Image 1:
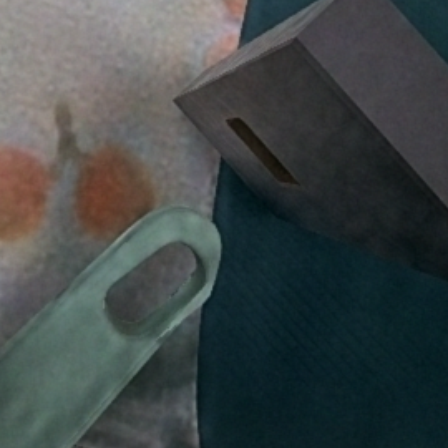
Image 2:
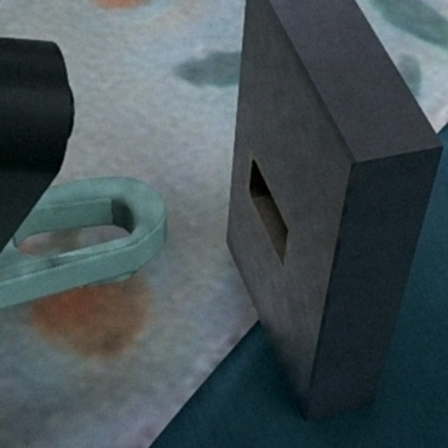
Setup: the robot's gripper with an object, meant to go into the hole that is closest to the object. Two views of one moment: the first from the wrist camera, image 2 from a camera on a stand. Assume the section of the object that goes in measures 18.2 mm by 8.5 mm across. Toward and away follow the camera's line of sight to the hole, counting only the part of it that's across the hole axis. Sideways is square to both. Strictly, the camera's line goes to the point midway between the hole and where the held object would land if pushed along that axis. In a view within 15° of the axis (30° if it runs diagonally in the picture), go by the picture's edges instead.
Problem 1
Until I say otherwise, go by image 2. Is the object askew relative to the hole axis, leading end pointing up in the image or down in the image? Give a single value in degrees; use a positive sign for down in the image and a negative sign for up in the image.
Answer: -1
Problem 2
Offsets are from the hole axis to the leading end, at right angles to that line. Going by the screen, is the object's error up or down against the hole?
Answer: The error is up on the screen.
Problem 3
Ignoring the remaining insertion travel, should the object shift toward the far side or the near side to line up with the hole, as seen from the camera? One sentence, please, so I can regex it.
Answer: It should shift toward the far side.
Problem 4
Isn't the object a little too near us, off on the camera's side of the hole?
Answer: Yes
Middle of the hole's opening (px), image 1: [260, 150]
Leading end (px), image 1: [207, 218]
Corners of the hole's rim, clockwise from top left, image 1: [223, 119], [240, 116], [301, 185], [278, 181]
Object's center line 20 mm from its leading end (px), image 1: [135, 290]
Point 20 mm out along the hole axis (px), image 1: [197, 213]
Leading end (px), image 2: [165, 212]
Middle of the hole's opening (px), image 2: [267, 209]
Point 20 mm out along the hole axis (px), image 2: [162, 230]
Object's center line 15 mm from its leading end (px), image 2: [81, 231]
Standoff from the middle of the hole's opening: 19.7 mm
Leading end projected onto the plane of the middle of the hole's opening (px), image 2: [270, 192]
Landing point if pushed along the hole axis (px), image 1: [272, 152]
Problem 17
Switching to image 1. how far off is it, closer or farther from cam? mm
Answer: closer, 4.5 mm
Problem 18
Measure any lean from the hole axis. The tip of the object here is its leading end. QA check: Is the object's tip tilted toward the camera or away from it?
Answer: The tip is tilted 2° toward the camera.
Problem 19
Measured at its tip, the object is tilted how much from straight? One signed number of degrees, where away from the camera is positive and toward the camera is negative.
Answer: -2°
